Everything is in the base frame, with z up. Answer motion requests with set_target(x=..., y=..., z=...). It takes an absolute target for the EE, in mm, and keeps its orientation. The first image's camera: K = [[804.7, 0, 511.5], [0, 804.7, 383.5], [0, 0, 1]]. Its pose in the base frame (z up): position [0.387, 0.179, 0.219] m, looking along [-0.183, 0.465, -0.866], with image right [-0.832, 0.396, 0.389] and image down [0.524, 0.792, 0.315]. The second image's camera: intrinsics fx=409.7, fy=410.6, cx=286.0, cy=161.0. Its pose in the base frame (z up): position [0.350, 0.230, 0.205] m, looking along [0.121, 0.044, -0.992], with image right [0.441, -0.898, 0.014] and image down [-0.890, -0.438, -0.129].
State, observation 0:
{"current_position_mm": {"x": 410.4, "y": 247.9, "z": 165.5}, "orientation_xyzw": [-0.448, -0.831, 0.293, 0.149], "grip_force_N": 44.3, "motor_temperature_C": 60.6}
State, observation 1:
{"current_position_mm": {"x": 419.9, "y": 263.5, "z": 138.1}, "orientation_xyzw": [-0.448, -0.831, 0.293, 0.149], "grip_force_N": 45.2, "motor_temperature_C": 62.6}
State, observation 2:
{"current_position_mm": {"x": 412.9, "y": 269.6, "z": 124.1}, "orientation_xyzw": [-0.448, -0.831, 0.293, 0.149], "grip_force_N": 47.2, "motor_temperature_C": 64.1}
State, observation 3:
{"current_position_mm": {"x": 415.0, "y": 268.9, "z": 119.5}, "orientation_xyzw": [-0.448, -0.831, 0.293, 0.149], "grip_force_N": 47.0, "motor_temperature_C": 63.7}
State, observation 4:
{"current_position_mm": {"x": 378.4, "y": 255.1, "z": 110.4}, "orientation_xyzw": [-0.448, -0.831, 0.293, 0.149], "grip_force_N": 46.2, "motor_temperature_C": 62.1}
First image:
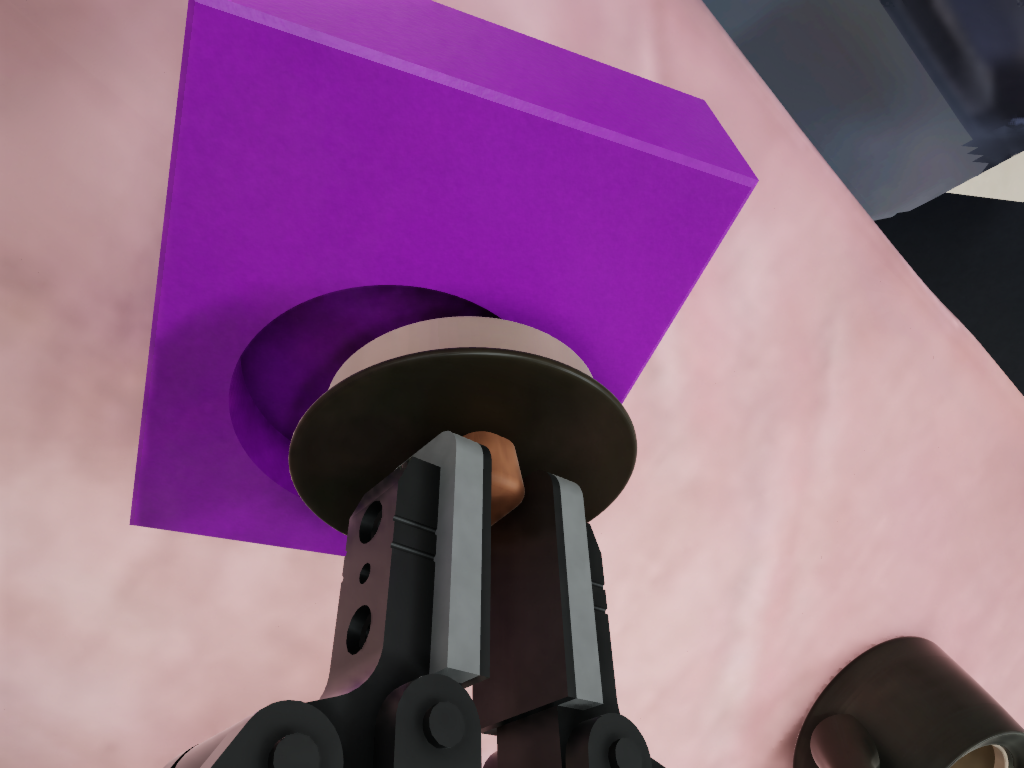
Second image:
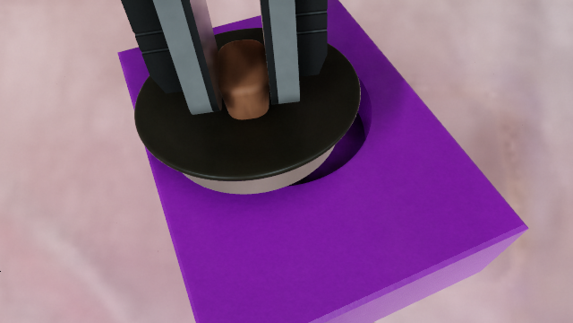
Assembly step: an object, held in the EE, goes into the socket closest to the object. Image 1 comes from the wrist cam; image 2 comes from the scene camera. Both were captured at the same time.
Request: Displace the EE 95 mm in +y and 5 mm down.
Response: set_target(x=378.4, y=350.1, z=105.4)
